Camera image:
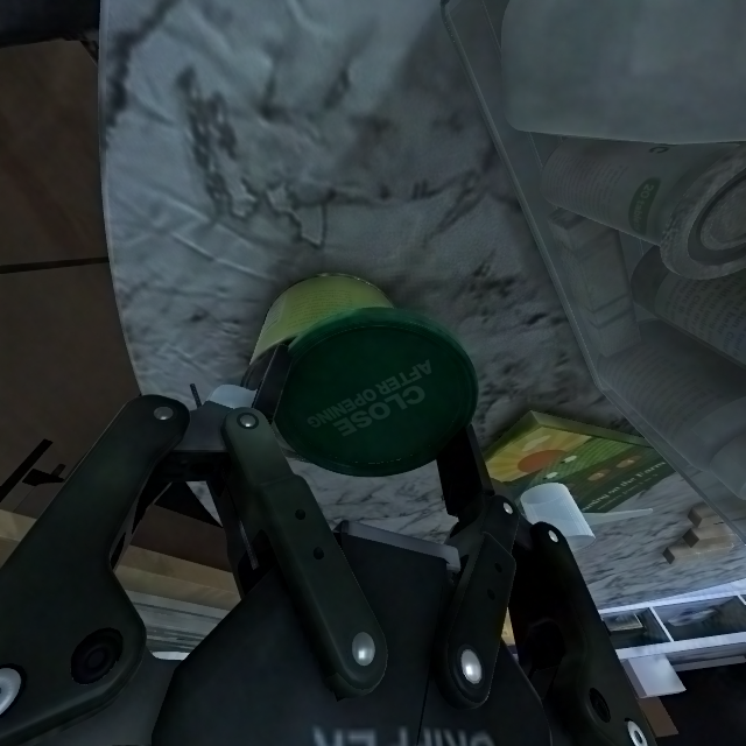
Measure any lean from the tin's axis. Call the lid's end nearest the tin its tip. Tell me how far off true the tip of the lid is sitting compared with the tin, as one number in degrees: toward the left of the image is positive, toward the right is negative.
-3°
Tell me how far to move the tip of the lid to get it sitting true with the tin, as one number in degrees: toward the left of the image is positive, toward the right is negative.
3°
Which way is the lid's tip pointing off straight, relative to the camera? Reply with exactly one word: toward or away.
away
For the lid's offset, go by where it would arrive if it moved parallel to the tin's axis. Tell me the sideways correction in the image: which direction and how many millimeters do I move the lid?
Left, 19 mm
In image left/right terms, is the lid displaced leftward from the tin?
No
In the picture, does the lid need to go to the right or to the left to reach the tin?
It needs to go to the left.
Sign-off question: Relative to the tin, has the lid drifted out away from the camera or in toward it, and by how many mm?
In toward the camera, 10 mm
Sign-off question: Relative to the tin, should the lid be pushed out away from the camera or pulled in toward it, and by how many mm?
Out away from the camera, 10 mm
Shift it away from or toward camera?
Away
